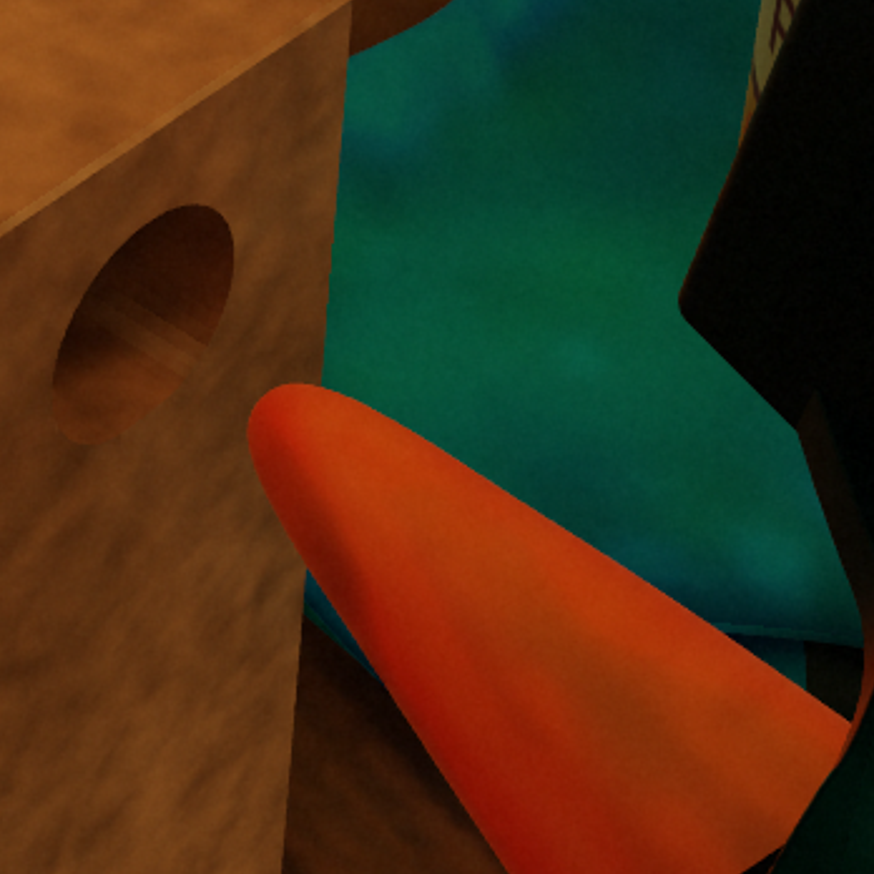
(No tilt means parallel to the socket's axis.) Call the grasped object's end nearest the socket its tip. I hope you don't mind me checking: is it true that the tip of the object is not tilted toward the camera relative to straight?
Yes
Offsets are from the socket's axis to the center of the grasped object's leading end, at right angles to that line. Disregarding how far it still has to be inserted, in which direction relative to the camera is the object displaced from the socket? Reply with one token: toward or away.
away
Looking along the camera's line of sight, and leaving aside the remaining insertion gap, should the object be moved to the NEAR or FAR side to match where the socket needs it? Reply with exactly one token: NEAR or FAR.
NEAR
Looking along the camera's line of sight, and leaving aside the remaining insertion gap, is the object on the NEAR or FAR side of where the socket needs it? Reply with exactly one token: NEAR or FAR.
FAR
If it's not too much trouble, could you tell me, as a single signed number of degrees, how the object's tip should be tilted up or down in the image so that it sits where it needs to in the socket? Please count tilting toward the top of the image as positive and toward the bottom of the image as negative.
-12°
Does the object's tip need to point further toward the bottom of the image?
Yes
